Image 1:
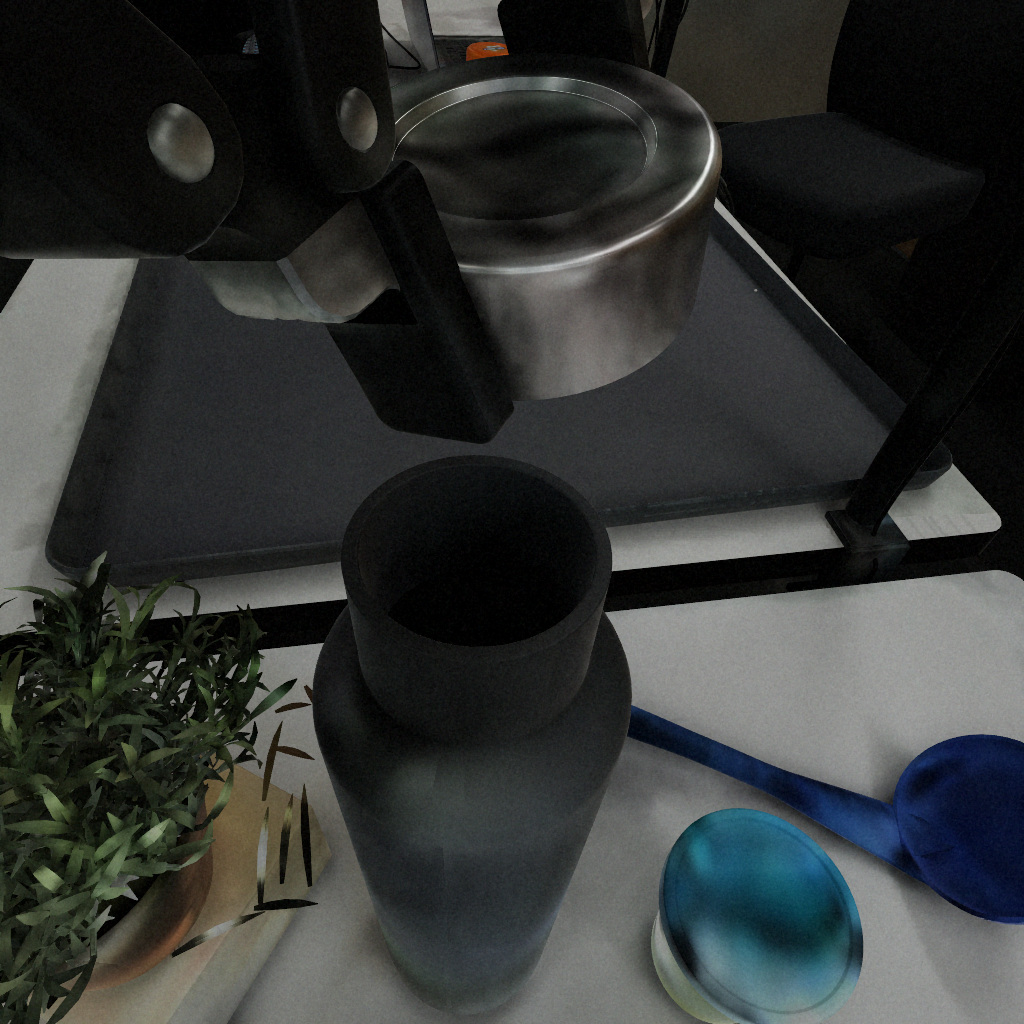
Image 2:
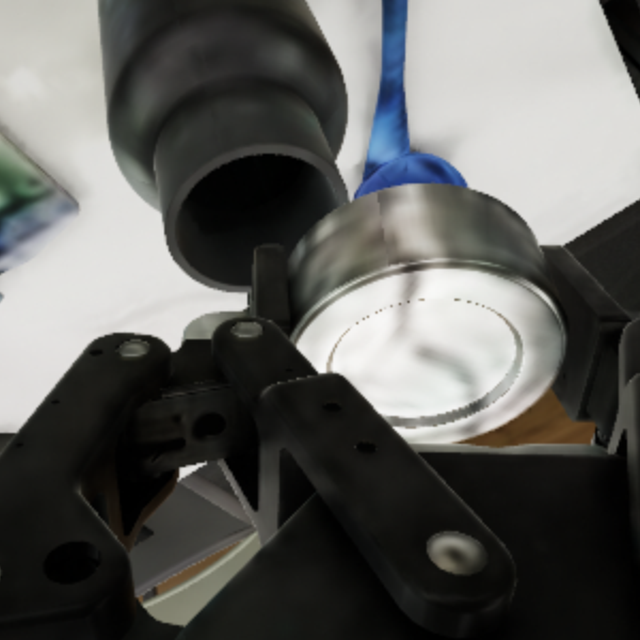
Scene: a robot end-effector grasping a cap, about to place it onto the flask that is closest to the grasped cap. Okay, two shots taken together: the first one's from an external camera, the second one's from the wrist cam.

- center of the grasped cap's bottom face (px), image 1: [525, 280]
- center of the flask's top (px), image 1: [478, 544]
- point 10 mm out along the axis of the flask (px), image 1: [479, 505]
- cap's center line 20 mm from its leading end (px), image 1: [518, 162]
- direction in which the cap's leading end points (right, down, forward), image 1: [0.06, 0.57, 0.82]
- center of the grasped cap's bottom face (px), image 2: [408, 289]
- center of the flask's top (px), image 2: [258, 225]
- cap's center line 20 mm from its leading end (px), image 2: [421, 356]
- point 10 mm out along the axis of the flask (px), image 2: [266, 251]
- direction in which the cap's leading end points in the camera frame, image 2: [0.01, -0.73, 0.69]
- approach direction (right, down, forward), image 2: [-0.18, -0.73, 0.66]
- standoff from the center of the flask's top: 36.6 mm
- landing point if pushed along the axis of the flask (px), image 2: [362, 190]
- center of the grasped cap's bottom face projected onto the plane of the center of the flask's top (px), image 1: [513, 446]

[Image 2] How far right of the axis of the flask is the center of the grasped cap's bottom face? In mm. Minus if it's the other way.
27.6

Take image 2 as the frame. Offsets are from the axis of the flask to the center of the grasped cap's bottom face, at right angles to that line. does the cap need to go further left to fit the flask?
yes

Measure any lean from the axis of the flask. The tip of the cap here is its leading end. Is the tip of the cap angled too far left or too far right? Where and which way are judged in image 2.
Too far right

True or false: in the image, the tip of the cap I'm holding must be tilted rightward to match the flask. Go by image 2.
False

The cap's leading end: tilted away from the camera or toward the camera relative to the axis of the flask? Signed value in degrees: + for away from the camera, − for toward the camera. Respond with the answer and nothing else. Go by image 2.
5
